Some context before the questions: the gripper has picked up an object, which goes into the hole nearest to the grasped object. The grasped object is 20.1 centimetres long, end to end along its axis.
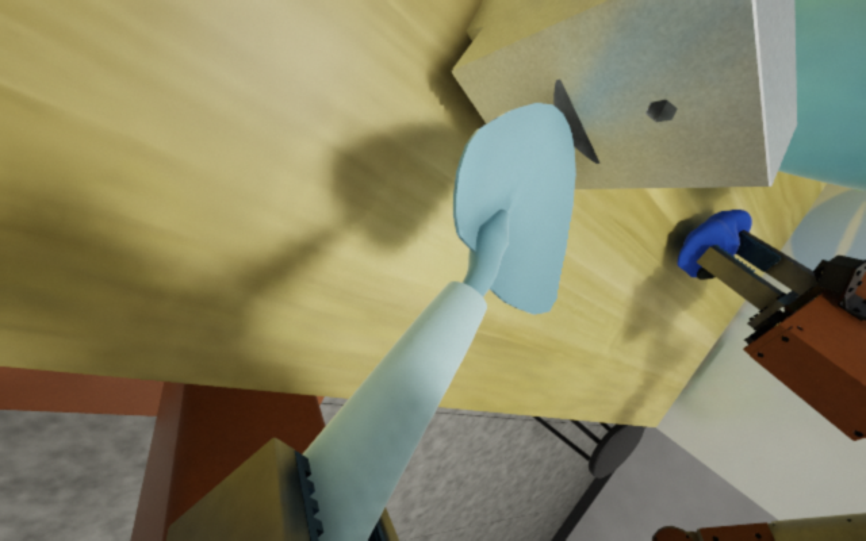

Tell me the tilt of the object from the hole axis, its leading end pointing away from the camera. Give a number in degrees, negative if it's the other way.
+17
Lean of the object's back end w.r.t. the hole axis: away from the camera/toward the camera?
toward
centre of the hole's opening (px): (571, 126)
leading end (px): (568, 129)
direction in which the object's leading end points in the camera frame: [0.54, -0.69, 0.48]
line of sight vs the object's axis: 32°
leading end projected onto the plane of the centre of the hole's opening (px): (570, 126)
